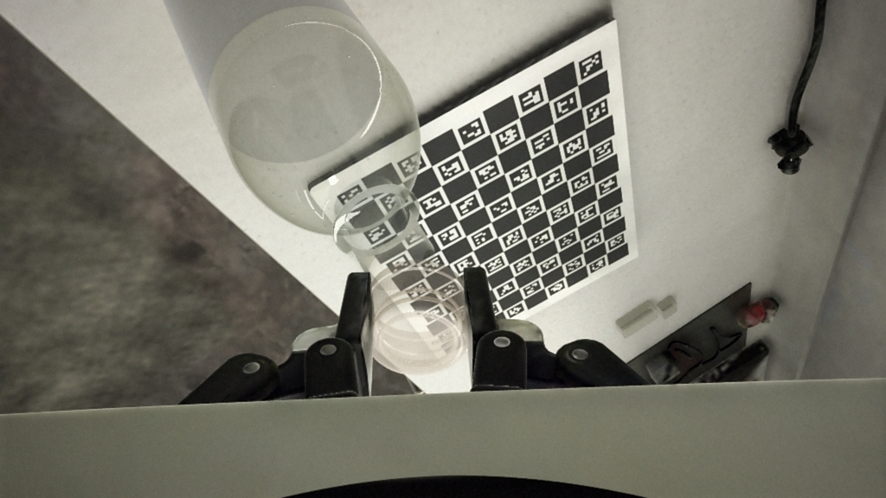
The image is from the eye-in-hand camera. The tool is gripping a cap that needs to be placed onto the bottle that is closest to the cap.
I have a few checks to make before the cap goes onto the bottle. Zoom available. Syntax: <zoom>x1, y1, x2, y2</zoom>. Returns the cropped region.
<zoom>300, 120, 520, 340</zoom>
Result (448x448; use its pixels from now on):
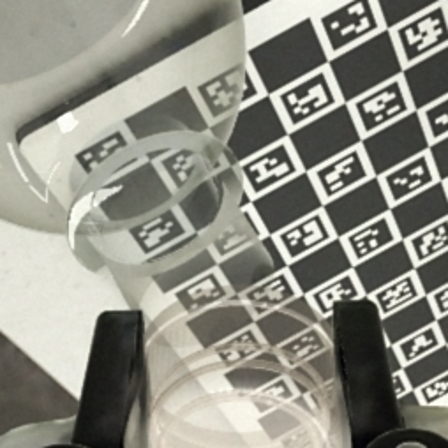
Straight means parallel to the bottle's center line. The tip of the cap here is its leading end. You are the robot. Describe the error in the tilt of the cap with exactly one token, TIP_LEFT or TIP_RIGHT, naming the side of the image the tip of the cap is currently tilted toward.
TIP_RIGHT
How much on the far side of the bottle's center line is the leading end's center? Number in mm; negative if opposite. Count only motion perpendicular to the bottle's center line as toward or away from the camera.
+3.2
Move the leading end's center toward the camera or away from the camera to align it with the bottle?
toward
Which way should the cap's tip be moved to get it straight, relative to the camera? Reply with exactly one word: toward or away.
toward
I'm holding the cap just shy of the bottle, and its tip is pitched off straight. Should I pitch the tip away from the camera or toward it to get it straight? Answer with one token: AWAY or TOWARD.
TOWARD
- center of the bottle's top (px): [161, 216]
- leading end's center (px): [239, 361]
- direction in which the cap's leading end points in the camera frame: [-0.04, -0.63, 0.77]
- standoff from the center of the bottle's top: 30.4 mm
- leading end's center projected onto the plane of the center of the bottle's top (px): [163, 229]
